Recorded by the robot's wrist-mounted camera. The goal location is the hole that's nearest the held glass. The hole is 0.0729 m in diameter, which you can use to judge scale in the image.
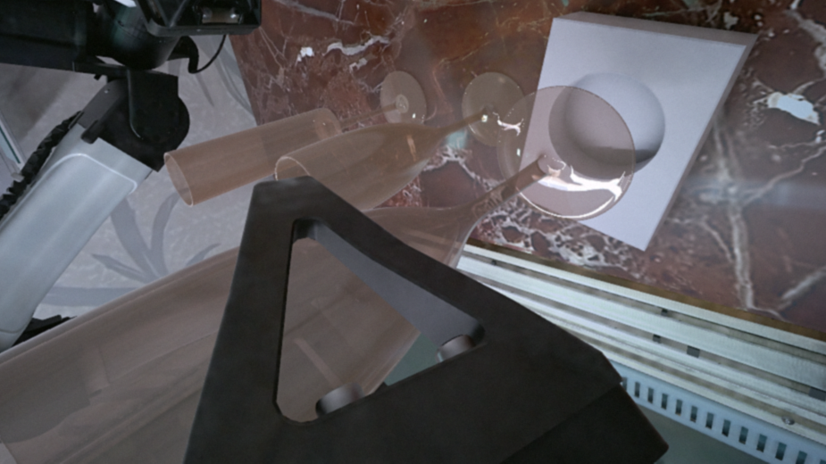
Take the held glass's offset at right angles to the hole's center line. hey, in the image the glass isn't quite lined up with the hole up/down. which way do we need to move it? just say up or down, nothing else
down

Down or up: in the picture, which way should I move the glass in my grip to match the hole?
down

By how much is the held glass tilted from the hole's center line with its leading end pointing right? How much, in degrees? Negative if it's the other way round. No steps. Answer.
0.7

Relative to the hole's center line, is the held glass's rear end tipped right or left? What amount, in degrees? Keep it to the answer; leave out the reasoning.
0.7° left

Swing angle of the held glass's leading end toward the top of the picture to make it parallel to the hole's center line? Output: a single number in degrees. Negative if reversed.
0.7

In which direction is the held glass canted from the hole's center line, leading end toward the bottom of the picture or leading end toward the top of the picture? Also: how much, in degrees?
0.7° down
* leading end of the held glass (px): [559, 156]
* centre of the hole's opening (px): [601, 128]
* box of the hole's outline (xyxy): [548, 71, 664, 179]
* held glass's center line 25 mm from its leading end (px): [533, 172]
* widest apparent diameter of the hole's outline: 116 px
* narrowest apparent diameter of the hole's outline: 108 px
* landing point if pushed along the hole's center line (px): [623, 111]
